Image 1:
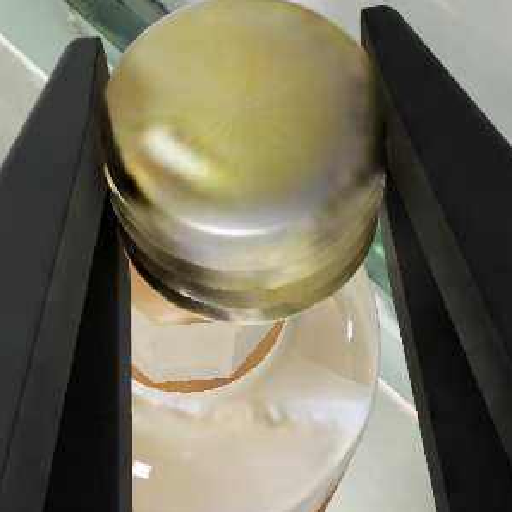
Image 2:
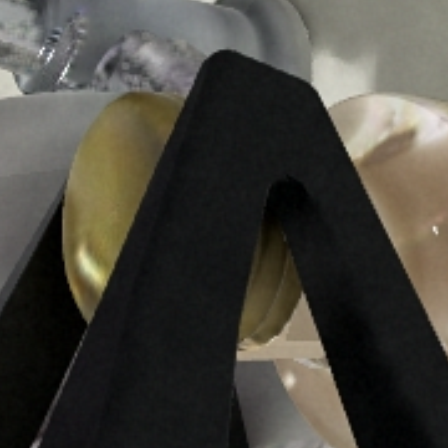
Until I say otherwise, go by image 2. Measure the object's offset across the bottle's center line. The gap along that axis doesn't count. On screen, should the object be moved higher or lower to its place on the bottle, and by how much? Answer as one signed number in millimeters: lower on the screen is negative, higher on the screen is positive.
-4.1 mm

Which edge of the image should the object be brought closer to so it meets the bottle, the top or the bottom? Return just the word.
bottom

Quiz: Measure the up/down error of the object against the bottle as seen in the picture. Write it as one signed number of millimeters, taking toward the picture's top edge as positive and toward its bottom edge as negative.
+4.1 mm

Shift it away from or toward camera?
Away

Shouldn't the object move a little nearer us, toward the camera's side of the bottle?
No

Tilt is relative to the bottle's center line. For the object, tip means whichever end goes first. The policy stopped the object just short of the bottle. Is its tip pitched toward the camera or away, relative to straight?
Its tip is pitched toward the camera.

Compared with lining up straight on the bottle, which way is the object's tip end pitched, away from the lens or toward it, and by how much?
Toward the lens, 5°
